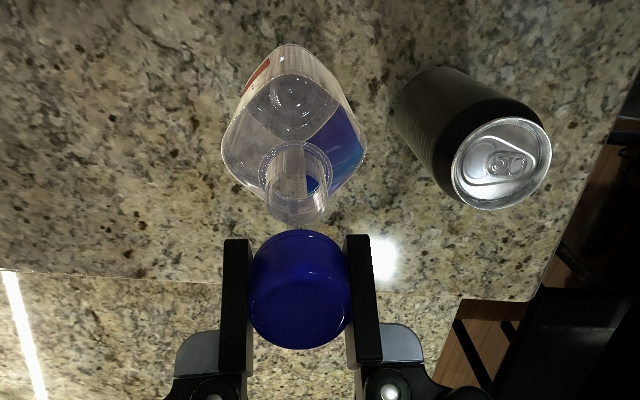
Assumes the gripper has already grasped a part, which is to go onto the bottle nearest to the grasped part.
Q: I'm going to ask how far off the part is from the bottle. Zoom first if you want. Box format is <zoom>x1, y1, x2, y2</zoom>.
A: <zoom>170, 140, 410, 380</zoom>
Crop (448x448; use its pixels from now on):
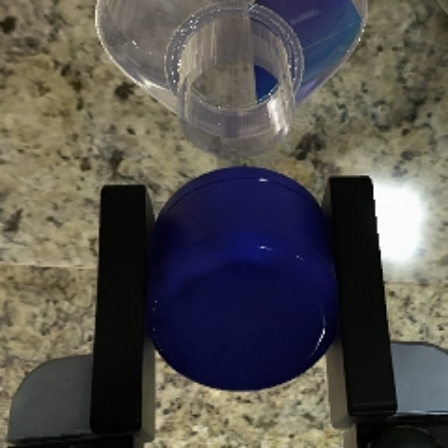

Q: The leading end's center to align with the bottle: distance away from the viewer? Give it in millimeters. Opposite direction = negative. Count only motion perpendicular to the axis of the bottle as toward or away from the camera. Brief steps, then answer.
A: Leading end at (241, 241), bottle at (236, 108)
Gap along the axis ≈ 33.0 mm
Pushed straight on, it lands at (237, 147)
Its miss has a component of 38.6 px away from the viewer
Scale that way ≈ 4.09 px/mm
Offset = 38.6 / 4.09 = 9.4 mm
So: -9.4

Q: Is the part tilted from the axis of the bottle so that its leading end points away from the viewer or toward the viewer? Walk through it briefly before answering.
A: If it were straight, the part would be seen about 38° from end-on
It's seen about 35° from end-on
Its tail end leans 38 - 35 = 3° toward the viewer, so its leading end points away from the viewer
So: away

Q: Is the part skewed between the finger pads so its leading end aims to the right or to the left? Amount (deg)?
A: 0°

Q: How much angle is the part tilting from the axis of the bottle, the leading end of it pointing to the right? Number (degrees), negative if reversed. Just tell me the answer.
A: 0

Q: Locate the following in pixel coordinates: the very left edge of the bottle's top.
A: (175, 110)

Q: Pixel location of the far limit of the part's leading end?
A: (244, 310)

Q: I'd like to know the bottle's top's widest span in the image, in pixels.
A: 121 px

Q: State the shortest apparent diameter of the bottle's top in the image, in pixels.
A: 106 px

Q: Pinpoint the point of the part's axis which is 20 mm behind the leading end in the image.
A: (244, 317)

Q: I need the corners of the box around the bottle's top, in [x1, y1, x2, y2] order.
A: [175, 52, 295, 159]

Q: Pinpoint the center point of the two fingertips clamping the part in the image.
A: (241, 198)

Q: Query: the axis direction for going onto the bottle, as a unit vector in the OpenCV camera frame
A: [-0.07, -0.47, 0.88]

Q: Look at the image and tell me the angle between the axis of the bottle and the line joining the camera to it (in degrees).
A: 28°

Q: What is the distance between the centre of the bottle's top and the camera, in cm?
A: 16.0 cm

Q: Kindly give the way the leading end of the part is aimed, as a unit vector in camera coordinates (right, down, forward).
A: [-0.07, -0.43, 0.90]
